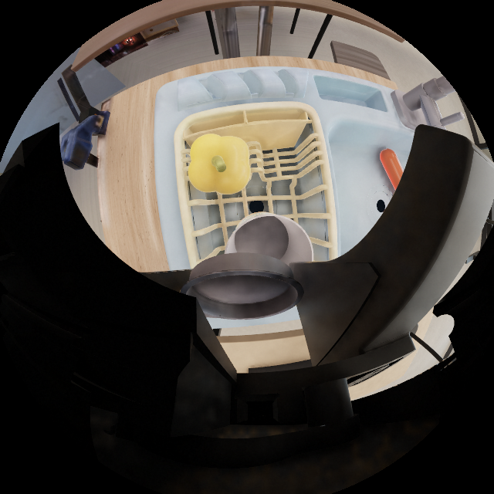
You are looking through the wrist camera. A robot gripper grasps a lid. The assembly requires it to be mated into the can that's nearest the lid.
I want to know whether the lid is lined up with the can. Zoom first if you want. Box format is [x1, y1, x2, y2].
[140, 150, 360, 370]
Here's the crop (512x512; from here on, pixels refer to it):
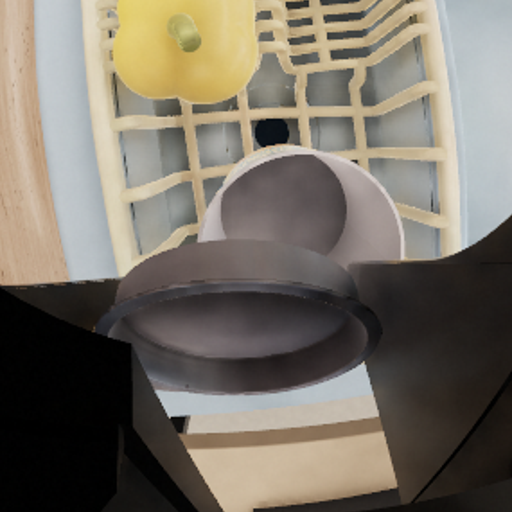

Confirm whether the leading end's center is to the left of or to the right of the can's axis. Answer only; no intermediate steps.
Left

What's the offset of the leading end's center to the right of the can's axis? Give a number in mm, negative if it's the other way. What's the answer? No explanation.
-19.5

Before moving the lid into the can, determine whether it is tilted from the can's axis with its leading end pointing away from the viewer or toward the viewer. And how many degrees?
39° toward

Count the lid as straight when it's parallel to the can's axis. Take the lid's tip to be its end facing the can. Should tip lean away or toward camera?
away

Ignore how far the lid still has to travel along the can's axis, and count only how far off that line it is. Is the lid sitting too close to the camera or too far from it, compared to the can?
Too far

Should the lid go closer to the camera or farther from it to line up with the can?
Closer

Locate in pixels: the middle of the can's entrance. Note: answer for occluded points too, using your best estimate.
(303, 258)

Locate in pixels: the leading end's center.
(237, 312)

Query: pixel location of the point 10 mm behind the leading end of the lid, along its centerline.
(237, 349)

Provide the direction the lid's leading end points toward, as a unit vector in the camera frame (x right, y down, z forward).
[-0.03, -0.77, 0.63]

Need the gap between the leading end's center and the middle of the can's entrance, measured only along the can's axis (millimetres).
21.4

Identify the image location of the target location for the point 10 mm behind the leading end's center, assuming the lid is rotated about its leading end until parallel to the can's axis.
(235, 330)

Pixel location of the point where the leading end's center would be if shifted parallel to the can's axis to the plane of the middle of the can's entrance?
(239, 282)

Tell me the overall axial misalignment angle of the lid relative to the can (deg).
39
